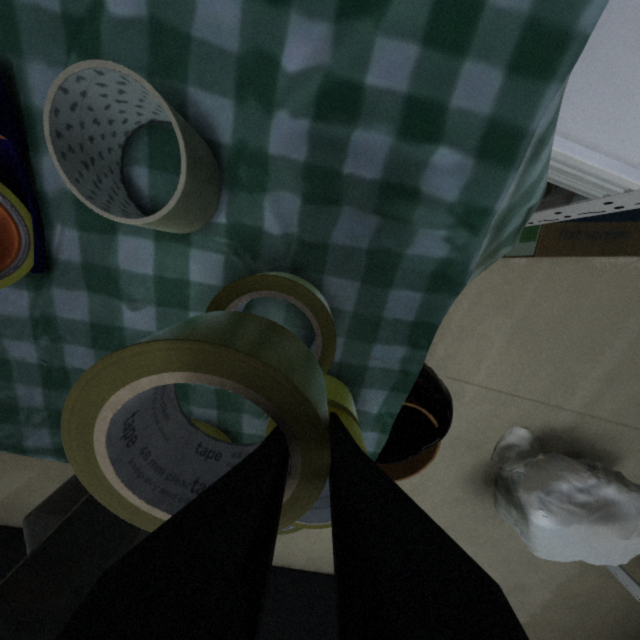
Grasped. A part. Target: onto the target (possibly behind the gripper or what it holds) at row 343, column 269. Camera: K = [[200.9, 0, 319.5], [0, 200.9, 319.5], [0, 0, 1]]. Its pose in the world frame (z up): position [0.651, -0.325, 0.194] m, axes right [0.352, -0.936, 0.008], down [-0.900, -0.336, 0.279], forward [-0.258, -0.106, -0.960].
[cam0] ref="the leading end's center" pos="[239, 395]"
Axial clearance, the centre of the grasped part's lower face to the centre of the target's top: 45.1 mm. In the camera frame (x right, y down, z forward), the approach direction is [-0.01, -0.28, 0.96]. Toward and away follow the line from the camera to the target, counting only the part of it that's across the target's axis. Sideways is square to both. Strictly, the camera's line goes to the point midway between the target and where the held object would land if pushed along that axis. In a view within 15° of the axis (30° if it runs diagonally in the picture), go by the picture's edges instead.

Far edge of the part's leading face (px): [204, 453]
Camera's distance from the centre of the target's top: 17.1 cm
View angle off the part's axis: 41.2°
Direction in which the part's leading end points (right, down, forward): [-0.01, -0.28, 0.96]
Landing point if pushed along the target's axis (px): [259, 361]
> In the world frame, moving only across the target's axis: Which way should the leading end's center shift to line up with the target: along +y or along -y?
-y
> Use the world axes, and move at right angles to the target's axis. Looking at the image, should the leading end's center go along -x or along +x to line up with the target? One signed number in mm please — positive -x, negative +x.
-18.4
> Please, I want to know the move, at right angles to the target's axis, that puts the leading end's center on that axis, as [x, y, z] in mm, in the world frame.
[18.4, -3.3, 0.0]
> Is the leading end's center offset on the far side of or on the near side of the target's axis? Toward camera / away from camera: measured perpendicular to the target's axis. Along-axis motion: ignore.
Far side
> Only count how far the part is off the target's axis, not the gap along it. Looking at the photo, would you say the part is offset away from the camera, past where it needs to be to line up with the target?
Yes
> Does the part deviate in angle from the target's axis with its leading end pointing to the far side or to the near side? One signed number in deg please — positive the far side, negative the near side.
0.0
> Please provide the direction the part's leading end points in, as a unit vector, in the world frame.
[0.00, 0.01, -1.00]
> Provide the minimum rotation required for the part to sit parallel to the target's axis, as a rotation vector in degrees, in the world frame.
[0, 0, 0]
